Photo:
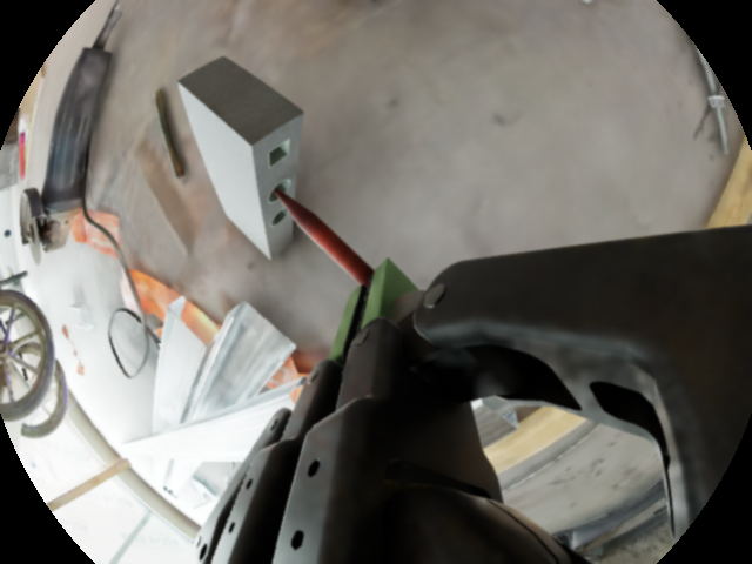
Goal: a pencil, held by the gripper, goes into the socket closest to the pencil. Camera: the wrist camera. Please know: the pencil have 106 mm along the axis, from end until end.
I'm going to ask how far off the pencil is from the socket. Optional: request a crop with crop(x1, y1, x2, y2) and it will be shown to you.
crop(230, 130, 350, 250)
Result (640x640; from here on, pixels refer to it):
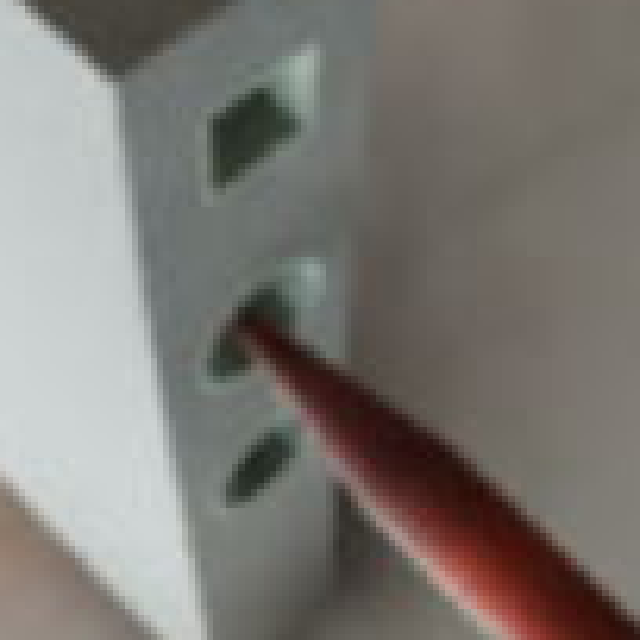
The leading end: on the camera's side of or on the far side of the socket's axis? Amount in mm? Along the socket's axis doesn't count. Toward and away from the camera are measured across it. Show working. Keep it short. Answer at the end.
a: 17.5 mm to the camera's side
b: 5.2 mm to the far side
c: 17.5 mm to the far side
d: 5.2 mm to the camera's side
Leading end at (236, 312), socket at (262, 323)
Gap along the axis ≈ 0.1 mm
Pushed straight in, it lands at (235, 311)
Its miss has a component of 27.9 px towards the camera
Scale that way ≈ 5.36 px/mm
Offset = 27.9 / 5.36 = 5.2 mm
Answer: d
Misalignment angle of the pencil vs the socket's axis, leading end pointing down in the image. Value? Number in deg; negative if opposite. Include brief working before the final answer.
Leading end at (236, 312)
30 mm back along its center line: (545, 607)
If it were straight, that would be at (548, 602)
The difference has a component of 6.1 px down in the image
At about 15.35 px/mm, that's 6.1 / 15.35 = 0.4 mm
Its tail end leans asin(0.4 / 30) = 1° that way, so its leading end points up in the image
Answer: -1
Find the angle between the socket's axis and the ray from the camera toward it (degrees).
68°
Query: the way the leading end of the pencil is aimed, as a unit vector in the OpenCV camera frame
[-0.72, -0.69, -0.10]
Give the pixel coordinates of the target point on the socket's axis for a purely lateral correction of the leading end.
(263, 324)
